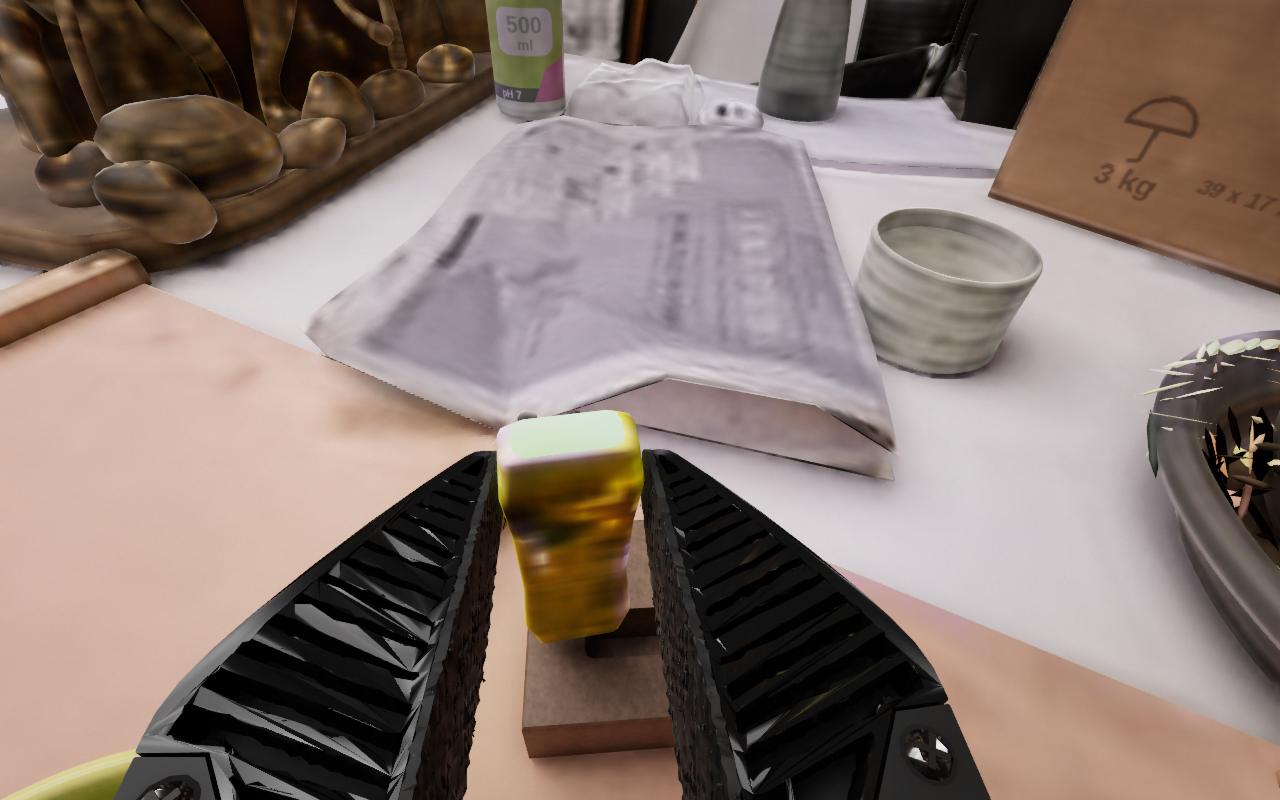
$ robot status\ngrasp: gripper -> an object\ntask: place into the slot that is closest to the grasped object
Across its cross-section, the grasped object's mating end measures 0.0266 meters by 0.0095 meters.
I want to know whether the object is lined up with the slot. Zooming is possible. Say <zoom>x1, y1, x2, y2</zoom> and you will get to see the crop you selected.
<zoom>350, 260, 800, 710</zoom>
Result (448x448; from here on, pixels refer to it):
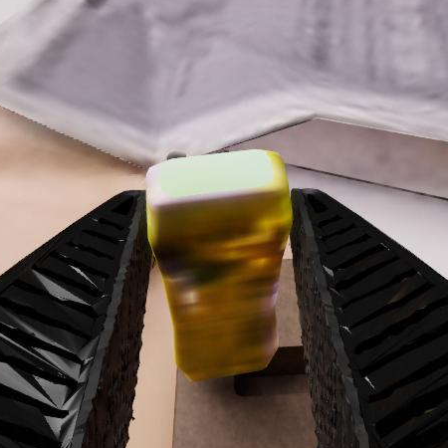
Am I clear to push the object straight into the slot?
No. Swing the object's upper end 10.3° away from the camera, pivoting on its leading end. Roll it 6.9° clockwise, as seen from its upper end. Move the object 17.2 mm right. Then guide it straight in.
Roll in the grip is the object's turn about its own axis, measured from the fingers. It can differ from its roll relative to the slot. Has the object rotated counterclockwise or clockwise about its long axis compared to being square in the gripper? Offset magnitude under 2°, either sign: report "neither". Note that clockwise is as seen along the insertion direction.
Counterclockwise
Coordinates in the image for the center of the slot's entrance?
(287, 369)
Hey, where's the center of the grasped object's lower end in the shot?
(227, 361)
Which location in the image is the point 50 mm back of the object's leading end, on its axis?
(223, 293)
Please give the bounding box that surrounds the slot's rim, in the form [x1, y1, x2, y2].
[233, 343, 343, 397]
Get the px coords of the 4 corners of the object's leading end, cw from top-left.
(185, 352), (263, 338), (268, 369), (188, 384)
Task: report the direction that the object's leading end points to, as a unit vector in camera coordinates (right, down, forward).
[-0.07, 0.59, 0.80]
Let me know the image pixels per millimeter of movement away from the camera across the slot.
3.3
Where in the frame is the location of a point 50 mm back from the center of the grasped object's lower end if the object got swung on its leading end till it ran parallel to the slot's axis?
(221, 255)
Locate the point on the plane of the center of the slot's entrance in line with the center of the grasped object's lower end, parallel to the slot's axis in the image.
(227, 373)
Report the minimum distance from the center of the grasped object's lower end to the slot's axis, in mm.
17.2 mm
